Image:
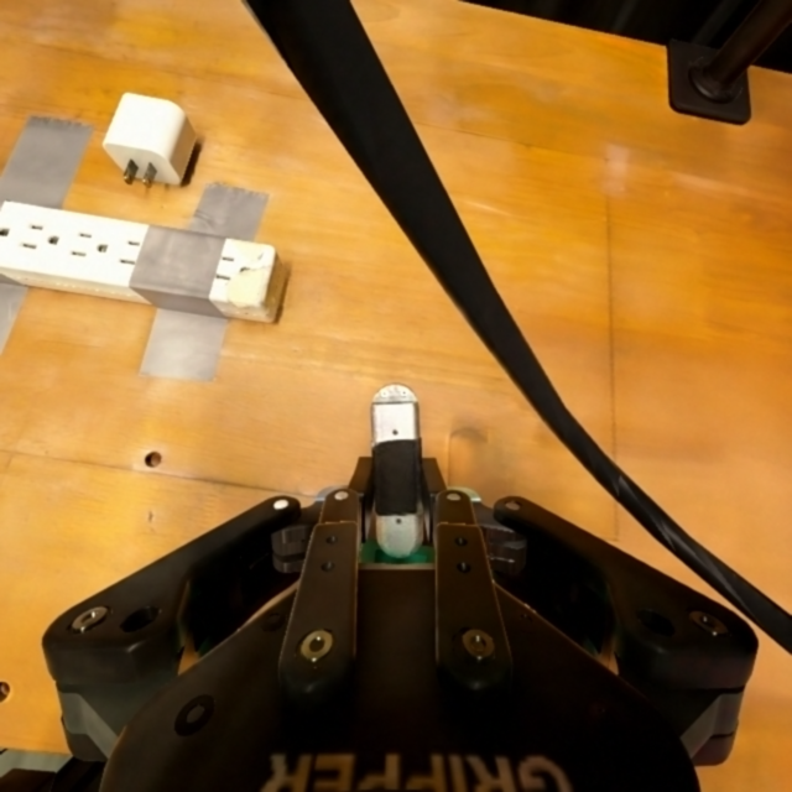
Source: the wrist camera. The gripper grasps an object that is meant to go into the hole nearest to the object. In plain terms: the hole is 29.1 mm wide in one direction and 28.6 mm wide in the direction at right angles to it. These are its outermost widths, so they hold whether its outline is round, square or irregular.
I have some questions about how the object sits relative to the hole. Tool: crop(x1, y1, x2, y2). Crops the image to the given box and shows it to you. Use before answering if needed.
crop(220, 370, 550, 700)
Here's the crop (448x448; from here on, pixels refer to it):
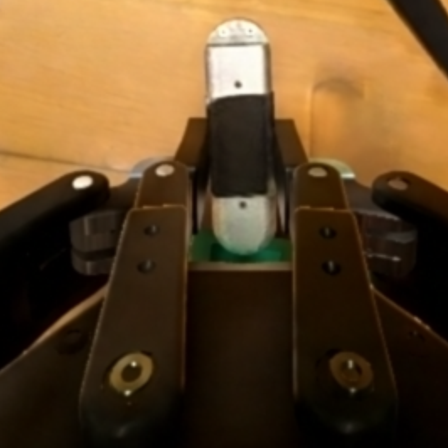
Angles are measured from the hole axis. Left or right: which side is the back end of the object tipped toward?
Left
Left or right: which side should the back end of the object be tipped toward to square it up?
Right
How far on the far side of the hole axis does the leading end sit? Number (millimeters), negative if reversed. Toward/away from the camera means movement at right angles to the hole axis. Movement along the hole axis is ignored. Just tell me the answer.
14.7
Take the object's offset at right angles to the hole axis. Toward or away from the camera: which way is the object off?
Away from the camera
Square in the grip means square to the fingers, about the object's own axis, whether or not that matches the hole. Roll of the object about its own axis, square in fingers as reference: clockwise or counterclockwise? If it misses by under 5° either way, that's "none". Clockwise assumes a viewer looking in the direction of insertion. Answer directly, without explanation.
none
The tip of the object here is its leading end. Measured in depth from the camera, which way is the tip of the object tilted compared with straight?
Toward the camera
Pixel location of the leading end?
x=245, y=238
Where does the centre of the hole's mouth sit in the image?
x=247, y=280
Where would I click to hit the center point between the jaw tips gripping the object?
x=241, y=145
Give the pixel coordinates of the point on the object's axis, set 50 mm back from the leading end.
x=240, y=117
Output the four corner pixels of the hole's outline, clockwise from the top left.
x=211, y=242, x=282, y=252, x=289, y=324, x=204, y=313
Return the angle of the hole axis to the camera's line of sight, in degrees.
41°
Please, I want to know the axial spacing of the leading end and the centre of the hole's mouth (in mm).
3.7 mm
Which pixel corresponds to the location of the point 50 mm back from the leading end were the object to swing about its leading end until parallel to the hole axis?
x=270, y=132
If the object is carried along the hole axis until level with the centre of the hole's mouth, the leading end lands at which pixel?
x=243, y=245
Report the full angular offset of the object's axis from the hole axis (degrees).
17°
